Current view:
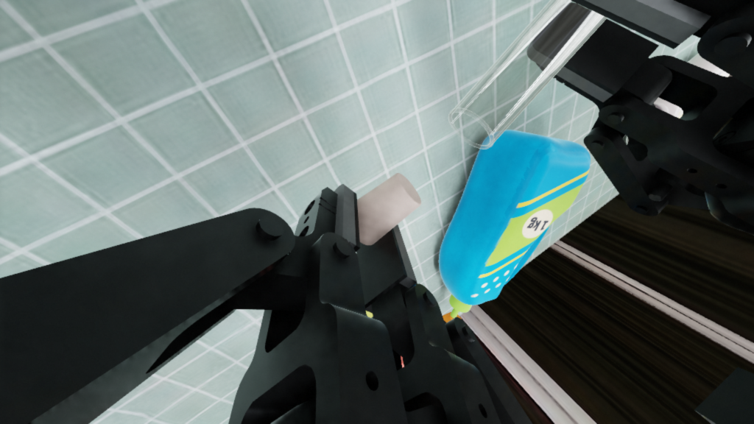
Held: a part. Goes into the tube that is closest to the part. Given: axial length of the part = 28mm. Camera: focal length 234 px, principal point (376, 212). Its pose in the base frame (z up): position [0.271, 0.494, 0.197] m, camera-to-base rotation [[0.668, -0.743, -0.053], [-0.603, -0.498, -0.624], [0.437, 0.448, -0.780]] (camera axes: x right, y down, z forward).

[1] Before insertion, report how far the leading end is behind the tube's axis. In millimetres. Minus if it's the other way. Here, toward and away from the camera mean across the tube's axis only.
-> 3.6
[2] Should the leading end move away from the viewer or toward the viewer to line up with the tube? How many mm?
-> Toward, 3.6 mm
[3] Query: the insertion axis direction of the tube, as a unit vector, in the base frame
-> [1.00, 0.00, -0.01]
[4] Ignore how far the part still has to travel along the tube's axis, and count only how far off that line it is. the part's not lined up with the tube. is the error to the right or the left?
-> to the left
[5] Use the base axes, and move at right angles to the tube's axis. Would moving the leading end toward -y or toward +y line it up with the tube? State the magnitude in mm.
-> +y, 0.8 mm
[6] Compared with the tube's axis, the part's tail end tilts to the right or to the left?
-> Left
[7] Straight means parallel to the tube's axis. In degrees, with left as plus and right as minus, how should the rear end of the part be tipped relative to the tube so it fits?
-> -12°
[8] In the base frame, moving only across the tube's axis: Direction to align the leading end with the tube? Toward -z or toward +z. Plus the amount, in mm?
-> +z, 4.1 mm
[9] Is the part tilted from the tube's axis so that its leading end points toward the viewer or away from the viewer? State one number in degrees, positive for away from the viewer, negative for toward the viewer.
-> -20
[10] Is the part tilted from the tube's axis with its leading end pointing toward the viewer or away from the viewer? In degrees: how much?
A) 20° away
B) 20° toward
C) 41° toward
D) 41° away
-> B
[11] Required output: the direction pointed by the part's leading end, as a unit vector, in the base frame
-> [0.92, 0.07, 0.38]
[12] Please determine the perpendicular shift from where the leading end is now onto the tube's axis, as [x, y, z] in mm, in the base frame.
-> [0.0, 0.8, 4.1]
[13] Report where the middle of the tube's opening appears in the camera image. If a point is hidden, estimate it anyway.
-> (469, 130)
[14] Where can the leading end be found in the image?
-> (409, 188)
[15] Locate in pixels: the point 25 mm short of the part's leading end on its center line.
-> (363, 222)
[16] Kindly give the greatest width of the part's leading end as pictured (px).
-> 41 px
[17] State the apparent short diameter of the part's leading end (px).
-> 9 px
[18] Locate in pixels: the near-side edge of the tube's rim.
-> (477, 121)
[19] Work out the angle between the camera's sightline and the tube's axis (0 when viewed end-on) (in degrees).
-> 65°
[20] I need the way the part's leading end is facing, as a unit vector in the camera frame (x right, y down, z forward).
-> [0.74, -0.55, -0.39]
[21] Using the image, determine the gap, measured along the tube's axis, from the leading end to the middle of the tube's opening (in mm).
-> 29.2 mm
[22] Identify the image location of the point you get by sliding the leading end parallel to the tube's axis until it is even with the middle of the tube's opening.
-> (461, 130)
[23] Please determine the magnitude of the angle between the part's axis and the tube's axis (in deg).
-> 23°
